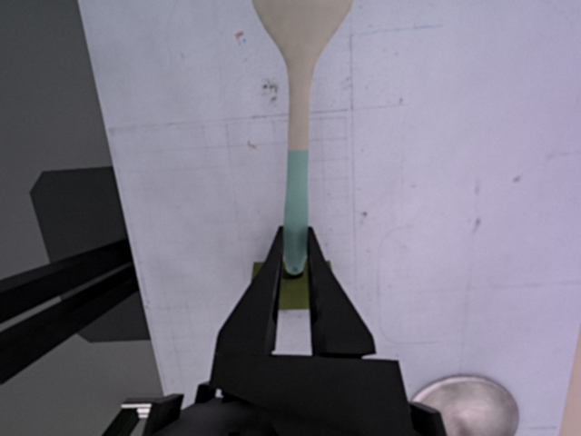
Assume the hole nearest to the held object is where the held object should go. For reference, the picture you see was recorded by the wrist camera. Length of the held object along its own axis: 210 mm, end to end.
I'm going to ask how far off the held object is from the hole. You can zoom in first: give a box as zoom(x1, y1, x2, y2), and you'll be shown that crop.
zoom(230, 190, 350, 310)
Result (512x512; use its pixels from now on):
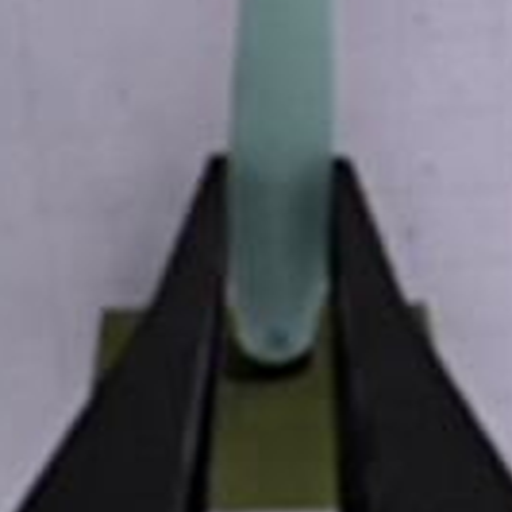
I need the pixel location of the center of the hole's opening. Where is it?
[258, 358]
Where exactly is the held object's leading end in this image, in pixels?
[274, 356]
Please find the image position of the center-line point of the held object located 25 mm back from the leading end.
[277, 272]
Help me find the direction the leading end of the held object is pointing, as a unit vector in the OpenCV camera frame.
[-0.01, 0.79, 0.61]
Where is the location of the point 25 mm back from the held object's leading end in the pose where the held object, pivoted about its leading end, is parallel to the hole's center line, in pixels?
[278, 269]
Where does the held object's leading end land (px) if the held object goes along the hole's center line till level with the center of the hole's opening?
[273, 377]
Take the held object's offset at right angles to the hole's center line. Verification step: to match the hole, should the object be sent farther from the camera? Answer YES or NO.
YES
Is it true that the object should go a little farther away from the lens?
Yes
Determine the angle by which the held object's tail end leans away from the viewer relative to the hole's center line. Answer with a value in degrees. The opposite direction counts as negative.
-1.4
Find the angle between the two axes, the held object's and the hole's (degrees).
1.5 deg
